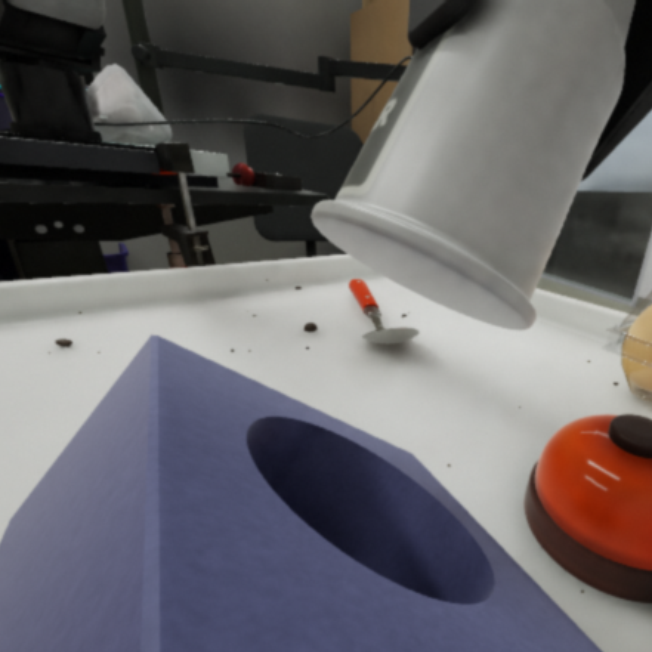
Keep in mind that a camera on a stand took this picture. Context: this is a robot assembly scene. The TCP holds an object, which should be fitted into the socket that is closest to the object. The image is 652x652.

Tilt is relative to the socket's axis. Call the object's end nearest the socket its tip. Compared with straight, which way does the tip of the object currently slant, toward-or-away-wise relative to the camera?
Away from the camera
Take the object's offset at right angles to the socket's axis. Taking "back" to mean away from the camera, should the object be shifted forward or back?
forward
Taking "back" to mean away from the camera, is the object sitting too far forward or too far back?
too far back
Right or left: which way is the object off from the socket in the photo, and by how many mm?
Left, 16.1 mm
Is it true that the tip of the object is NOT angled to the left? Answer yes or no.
yes
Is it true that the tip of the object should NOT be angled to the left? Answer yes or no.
no
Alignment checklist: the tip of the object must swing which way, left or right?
left
